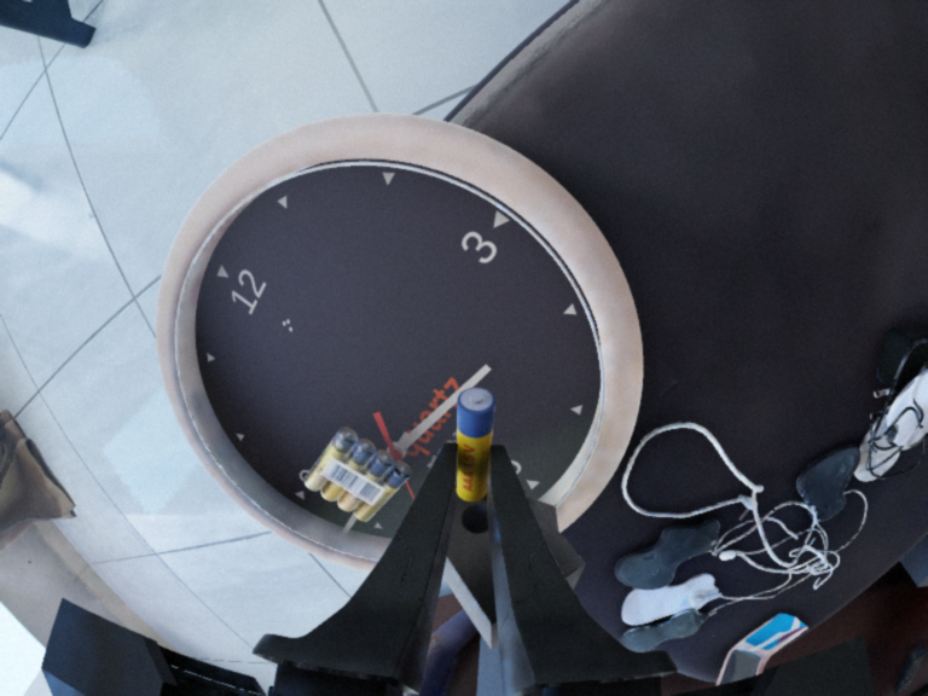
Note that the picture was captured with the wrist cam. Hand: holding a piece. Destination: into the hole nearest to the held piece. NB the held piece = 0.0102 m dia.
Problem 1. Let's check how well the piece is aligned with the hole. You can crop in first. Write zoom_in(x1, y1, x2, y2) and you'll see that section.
zoom_in(360, 400, 530, 570)
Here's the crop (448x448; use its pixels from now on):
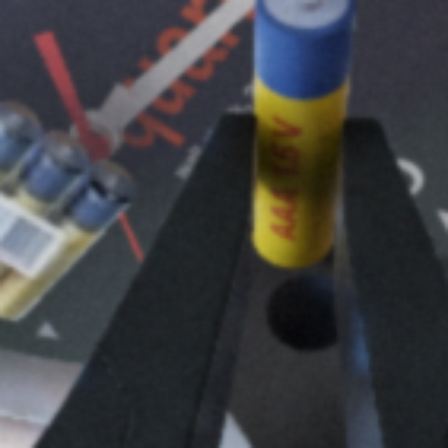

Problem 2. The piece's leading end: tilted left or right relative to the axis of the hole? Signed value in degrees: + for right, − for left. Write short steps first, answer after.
Leading end at (293, 236)
30 mm back along its center line: (301, 83)
If it were straight, that would be at (281, 97)
The difference has a component of 20.9 px right
At about 9.2 px/mm, that's 20.9 / 9.2 = 2.3 mm
Its tail end leans asin(2.3 / 30) = 4° that way, so its leading end points left
=> -4

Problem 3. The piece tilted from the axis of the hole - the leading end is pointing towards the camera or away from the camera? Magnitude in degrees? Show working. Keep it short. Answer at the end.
If it were straight, the piece would be seen about 30° from end-on
It's seen about 34° from end-on
Its tail end leans 34 - 30 = 4° away from the camera, so its leading end points towards the camera
=> 4° towards

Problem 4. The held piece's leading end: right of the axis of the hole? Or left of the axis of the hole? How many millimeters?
1.4 mm left

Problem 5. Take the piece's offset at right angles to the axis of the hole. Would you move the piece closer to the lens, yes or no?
Yes

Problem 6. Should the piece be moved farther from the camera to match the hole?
No

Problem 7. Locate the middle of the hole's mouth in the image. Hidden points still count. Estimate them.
(310, 312)

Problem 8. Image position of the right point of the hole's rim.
(354, 308)

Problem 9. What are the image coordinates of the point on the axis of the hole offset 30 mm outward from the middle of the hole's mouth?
(301, 184)

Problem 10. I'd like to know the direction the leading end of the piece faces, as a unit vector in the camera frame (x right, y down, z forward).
[-0.02, 0.79, 0.61]

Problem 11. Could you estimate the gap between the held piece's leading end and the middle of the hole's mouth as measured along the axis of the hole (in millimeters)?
2.7

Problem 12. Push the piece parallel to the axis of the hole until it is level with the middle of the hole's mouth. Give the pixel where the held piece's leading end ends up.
(294, 247)
